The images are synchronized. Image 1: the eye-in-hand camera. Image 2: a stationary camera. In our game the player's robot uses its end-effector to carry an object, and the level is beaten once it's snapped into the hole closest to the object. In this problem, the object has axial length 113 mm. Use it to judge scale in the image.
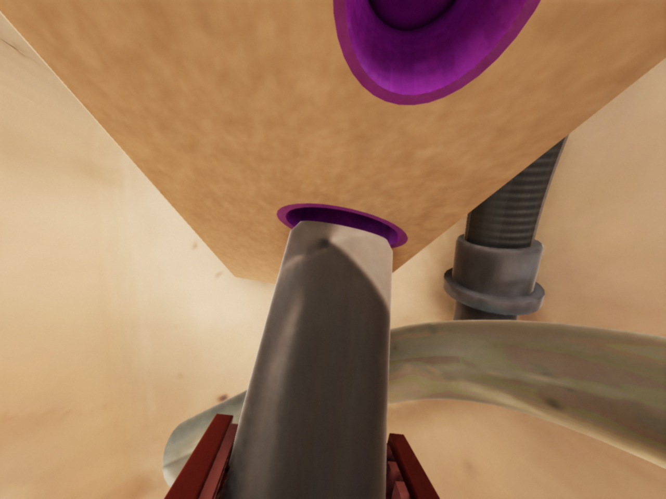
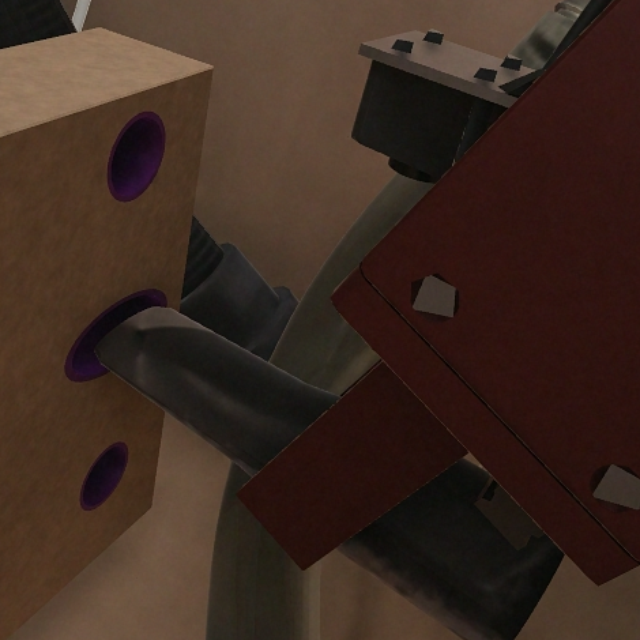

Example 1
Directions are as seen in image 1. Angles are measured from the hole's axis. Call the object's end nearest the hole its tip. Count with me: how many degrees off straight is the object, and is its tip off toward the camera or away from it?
7 degrees, toward the camera.

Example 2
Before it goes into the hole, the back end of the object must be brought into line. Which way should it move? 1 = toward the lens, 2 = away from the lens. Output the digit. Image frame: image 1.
1

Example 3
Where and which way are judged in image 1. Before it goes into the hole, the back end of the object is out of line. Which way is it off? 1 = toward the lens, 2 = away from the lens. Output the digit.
2

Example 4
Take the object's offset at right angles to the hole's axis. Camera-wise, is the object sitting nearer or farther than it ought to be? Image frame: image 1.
nearer

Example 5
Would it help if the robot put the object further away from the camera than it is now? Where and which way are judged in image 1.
Yes

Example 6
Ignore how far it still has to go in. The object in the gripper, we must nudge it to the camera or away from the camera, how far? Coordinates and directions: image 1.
Away from the camera, 3 mm.
